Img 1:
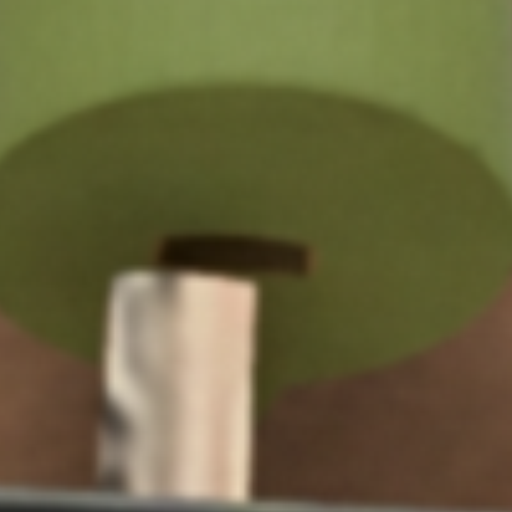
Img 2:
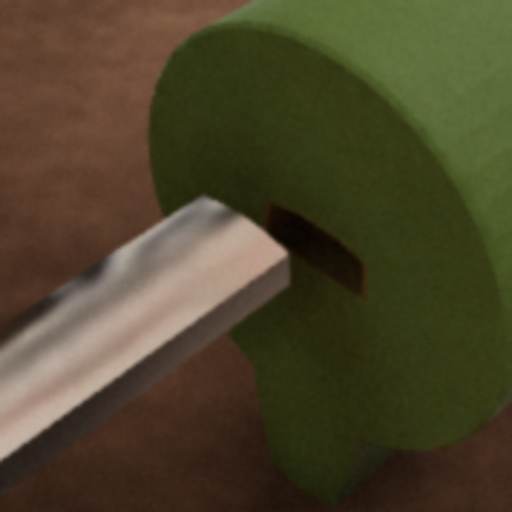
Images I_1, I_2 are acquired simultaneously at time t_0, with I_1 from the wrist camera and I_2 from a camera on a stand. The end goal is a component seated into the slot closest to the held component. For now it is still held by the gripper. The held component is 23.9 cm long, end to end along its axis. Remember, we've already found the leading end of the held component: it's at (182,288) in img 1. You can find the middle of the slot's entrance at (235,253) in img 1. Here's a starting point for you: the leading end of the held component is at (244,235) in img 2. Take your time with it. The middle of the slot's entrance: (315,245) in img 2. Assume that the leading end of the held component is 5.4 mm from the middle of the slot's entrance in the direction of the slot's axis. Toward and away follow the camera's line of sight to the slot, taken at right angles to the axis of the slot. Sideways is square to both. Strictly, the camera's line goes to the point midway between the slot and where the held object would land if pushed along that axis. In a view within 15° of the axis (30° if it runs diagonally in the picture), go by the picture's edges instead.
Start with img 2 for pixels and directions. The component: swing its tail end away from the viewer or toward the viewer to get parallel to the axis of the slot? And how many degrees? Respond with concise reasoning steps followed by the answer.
If it were straight, the component would be seen about 59° from end-on
It's seen about 59° from end-on
Its tail end leans 59 - 59 = 0°
So: 0°
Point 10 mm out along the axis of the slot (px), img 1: (232,349)
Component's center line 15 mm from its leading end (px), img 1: (175,440)
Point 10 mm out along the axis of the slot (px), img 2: (244,296)
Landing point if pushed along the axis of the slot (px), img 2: (282,208)
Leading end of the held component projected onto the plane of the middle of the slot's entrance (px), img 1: (185,236)
